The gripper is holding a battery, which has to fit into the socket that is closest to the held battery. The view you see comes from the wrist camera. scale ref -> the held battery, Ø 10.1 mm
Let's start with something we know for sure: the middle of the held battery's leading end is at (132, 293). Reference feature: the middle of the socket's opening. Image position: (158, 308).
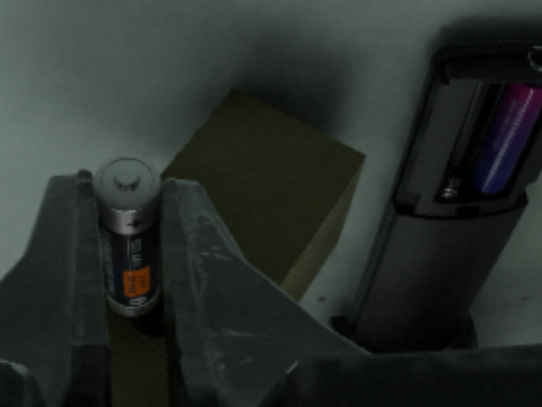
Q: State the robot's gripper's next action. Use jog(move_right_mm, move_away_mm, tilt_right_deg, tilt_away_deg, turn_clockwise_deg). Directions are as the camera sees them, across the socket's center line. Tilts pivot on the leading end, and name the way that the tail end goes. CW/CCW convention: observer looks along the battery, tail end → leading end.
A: jog(5.0, 0.3, 1, 4, 0)
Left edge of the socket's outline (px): (125, 307)
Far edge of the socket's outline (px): (158, 279)
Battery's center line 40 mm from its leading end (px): (127, 188)
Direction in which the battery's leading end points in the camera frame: [0.03, 0.61, 0.79]
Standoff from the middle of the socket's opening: 7 mm
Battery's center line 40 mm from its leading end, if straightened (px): (130, 172)
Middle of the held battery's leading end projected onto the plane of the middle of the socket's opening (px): (132, 309)
